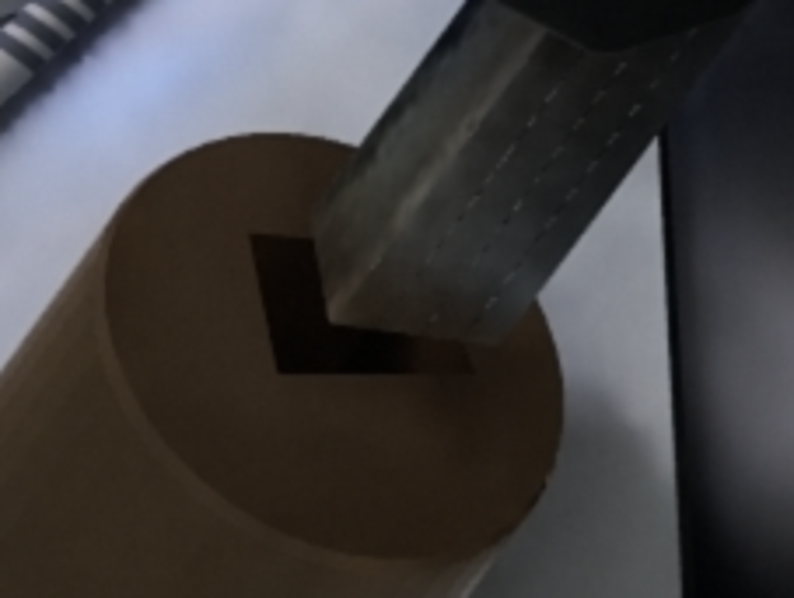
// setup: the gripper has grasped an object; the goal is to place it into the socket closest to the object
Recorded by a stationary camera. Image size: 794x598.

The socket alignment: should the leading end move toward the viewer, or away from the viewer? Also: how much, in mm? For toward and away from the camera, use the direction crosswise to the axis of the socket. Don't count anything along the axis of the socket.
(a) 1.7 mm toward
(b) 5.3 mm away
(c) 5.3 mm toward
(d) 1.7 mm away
d

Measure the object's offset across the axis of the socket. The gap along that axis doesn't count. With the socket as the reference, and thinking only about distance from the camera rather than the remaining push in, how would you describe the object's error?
Closer to the camera than the target

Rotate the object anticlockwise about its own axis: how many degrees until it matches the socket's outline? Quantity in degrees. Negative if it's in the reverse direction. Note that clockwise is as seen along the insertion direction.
4

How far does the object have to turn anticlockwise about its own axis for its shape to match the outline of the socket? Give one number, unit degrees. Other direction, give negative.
4
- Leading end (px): (402, 283)
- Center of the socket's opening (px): (363, 304)
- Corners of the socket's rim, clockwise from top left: (248, 232), (430, 250), (475, 373), (274, 377)
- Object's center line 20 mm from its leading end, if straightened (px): (561, 66)
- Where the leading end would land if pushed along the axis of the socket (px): (368, 329)
